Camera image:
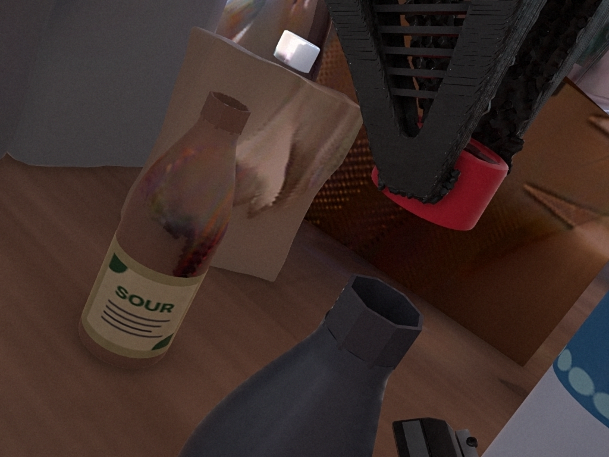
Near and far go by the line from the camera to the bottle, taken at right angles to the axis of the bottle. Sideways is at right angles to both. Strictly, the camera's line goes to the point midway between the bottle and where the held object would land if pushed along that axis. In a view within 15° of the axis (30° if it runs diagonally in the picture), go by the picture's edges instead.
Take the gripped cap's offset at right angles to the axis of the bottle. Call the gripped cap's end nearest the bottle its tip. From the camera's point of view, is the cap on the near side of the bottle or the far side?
The far side.
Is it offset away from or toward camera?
Away
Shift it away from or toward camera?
Toward
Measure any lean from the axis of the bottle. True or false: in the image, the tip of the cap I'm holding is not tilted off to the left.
True
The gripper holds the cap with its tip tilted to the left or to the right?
The tip is tilted to the right.
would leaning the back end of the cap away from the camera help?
yes
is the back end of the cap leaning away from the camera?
no
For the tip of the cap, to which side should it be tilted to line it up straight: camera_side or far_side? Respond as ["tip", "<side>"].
["tip", "camera_side"]
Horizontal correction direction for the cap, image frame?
right
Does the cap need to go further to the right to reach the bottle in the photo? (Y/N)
Y
